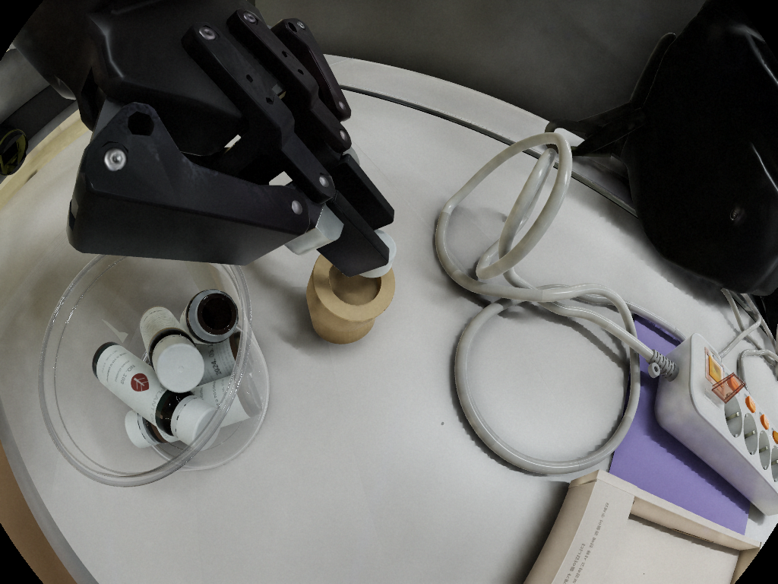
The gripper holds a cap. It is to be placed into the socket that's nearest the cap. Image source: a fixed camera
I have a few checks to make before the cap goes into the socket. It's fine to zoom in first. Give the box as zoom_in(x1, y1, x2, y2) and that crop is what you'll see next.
zoom_in(300, 210, 430, 340)
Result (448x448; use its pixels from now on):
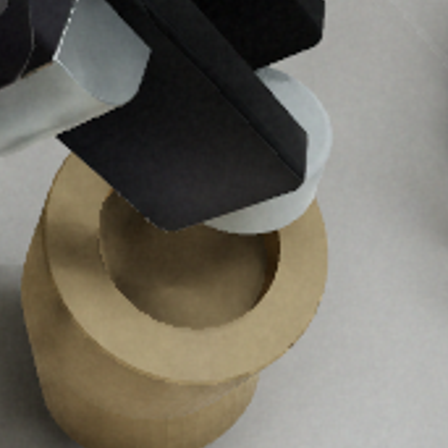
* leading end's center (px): x=238, y=167
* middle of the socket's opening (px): x=191, y=237
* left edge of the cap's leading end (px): x=158, y=162
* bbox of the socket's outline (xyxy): [98, 150, 279, 328]
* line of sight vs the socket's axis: 24°
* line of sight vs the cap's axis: 40°
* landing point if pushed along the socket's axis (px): x=222, y=188
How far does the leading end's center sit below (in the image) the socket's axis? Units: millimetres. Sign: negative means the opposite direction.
-8
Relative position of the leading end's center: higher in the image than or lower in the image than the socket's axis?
higher
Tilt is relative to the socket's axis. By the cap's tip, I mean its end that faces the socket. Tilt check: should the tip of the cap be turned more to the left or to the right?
left
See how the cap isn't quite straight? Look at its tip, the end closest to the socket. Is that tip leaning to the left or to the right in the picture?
Right
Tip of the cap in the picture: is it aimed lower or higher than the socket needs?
lower
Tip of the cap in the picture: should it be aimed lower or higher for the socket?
higher
